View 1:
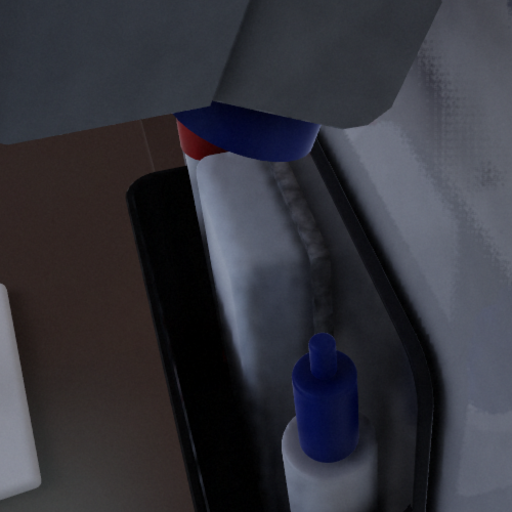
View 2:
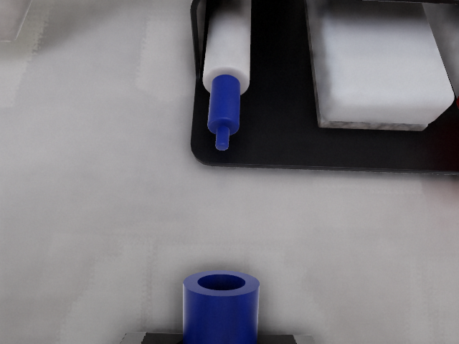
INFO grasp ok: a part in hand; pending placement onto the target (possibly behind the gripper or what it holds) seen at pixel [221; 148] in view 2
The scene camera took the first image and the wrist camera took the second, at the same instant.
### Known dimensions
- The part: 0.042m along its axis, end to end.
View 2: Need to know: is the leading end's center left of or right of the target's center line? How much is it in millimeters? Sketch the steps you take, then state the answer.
Leading end at (221, 281), target at (221, 148)
Gap along the axis ≈ 43.1 mm
Pushed straight on, it lands at (227, 135)
Its miss has a component of 4.6 px right
Scale that way ≈ 3.11 px/mm
Offset = 4.6 / 3.11 = 1.5 mm
So: 1.5 mm right

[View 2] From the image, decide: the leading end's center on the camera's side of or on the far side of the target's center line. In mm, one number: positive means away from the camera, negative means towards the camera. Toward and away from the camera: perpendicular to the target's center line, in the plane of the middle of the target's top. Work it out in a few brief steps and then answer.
View 2: leading end at (221, 281), target at (221, 148)
View 1: leading end at (241, 116), target at (322, 340)
Let g be the gap along the axis, d the offset away from view 2's camera, and s the offset to the right in view 2
s ≈ 1.5 mm
In view 2 it looks 33.2 mm out along the axis: 0.87 g + 0.5 d = 33.2
In view 1 it looks -8.4 mm across the axis (right is positive): 0.97 d - 0.24 s = -8.4
Solving: g = 42.9 mm, d = -8.3 mm
So: -8.3

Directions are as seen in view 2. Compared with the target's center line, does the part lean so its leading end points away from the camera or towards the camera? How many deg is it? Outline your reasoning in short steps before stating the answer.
If it were straight, the part would be seen about 84° from end-on
It's seen about 108° from end-on
Its tail end leans 108 - 84 = 24° away from the camera, so its leading end points towards the camera
So: 24° towards

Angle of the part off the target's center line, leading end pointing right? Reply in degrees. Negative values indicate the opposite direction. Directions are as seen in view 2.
-1
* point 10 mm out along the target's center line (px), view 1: (319, 296)
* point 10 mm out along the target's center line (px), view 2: (220, 175)
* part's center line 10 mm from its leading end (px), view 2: (220, 322)
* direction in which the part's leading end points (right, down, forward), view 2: [0.02, -1.00, 0.02]
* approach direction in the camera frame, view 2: [0.03, -0.90, 0.43]
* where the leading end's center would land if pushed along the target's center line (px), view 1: (269, 346)

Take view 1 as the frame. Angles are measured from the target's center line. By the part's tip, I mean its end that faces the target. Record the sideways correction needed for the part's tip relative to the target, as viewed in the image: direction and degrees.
Right, 24°

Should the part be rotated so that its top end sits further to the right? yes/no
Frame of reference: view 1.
no
